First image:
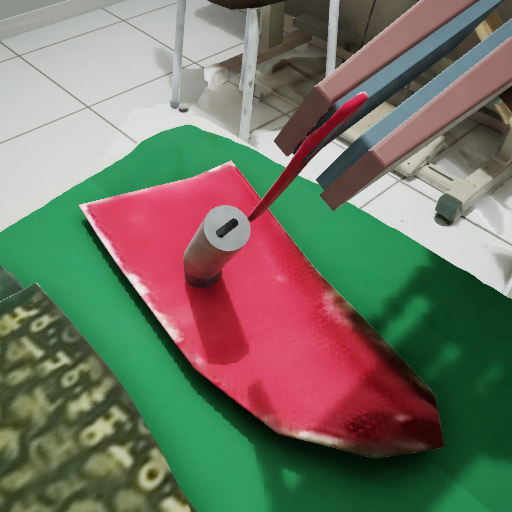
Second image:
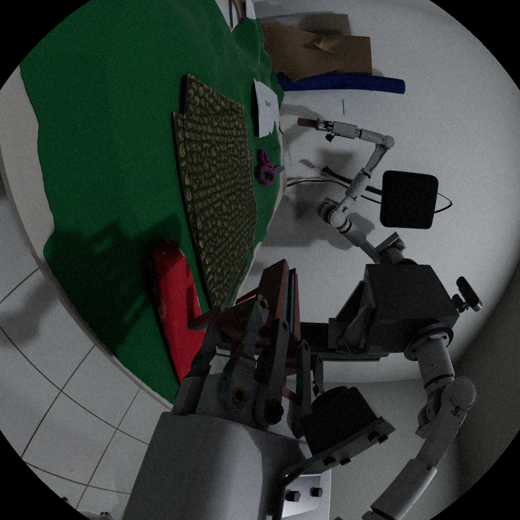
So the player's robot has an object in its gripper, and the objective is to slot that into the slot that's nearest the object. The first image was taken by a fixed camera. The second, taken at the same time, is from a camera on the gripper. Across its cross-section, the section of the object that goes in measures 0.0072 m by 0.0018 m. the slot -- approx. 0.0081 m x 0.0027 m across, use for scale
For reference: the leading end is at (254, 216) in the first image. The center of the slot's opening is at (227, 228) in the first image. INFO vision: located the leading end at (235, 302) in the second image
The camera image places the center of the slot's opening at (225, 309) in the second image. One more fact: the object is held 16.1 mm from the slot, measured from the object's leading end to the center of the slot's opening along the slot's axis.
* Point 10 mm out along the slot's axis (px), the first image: (234, 218)
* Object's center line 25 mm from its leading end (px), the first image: (282, 184)
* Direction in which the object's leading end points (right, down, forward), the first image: [-0.26, 0.23, 0.94]
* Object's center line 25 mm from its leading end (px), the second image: (257, 290)
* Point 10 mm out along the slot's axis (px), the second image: (233, 305)
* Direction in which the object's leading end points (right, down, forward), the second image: [-0.79, 0.50, 0.34]
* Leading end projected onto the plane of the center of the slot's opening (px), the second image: (222, 309)
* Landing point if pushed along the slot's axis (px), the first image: (240, 232)
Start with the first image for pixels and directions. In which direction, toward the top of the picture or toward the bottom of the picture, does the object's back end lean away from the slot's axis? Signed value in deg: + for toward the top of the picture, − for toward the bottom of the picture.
0
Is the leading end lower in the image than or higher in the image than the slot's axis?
Lower
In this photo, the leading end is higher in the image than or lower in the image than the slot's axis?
Lower
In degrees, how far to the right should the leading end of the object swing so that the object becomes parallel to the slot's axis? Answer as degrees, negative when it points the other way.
0
